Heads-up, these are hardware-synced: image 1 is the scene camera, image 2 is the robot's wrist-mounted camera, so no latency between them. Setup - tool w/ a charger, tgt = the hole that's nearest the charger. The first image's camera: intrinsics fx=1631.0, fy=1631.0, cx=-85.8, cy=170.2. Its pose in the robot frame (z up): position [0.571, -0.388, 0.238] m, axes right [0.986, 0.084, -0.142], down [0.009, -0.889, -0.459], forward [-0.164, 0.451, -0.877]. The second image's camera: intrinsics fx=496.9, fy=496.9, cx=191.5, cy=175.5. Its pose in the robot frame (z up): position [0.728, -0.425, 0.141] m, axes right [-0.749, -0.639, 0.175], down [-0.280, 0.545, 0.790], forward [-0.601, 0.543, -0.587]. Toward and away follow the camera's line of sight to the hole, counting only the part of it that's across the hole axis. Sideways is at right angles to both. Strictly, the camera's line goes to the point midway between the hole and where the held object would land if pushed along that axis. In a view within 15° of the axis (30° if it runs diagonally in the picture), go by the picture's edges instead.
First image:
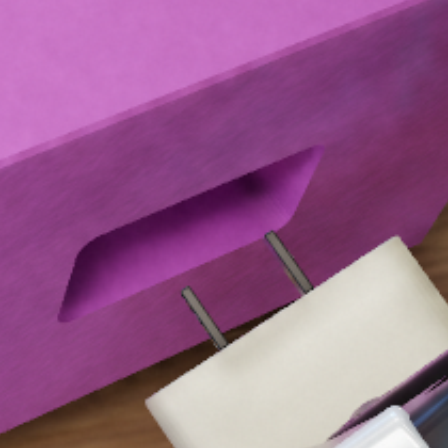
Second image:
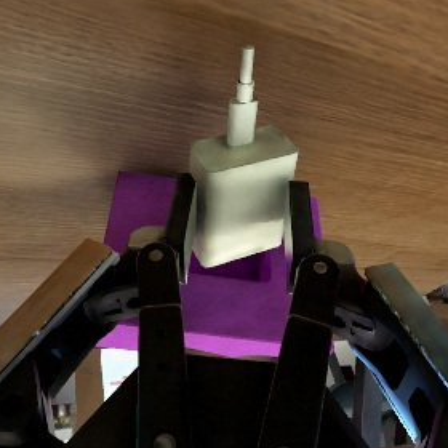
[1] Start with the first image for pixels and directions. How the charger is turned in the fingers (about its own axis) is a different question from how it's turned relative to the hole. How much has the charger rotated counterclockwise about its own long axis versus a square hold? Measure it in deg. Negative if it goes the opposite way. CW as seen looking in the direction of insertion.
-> 29.6
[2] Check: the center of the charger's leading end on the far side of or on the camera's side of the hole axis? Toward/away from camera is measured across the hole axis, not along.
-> camera's side
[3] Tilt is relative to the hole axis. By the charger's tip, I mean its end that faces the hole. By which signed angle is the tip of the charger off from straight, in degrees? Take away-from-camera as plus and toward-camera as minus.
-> -16.1°
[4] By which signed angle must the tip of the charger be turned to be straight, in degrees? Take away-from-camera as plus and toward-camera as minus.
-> +16.1°
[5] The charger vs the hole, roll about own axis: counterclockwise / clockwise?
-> counterclockwise
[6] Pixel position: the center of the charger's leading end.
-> (225, 261)
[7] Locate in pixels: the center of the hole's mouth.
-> (190, 234)
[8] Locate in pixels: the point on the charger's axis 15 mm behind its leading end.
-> (294, 360)
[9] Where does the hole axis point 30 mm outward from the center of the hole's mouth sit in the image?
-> (322, 424)
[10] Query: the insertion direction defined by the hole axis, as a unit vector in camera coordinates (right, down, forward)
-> [-0.46, -0.75, 0.47]
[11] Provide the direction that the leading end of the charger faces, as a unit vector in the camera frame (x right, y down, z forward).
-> [-0.54, -0.82, 0.21]
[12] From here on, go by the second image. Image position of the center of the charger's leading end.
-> (232, 255)
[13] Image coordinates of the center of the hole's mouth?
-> (229, 256)
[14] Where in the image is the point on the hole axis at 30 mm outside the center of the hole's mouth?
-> (244, 219)
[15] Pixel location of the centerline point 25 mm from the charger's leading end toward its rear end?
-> (236, 212)
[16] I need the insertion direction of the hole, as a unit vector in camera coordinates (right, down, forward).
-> [-0.14, 0.61, 0.78]
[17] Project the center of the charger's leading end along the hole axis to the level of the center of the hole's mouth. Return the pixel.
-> (229, 263)
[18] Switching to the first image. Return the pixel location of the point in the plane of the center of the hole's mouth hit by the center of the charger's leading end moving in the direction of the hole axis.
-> (196, 220)
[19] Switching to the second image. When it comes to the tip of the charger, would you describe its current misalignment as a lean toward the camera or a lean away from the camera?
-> Toward
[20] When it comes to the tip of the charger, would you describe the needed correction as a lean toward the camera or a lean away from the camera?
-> Away
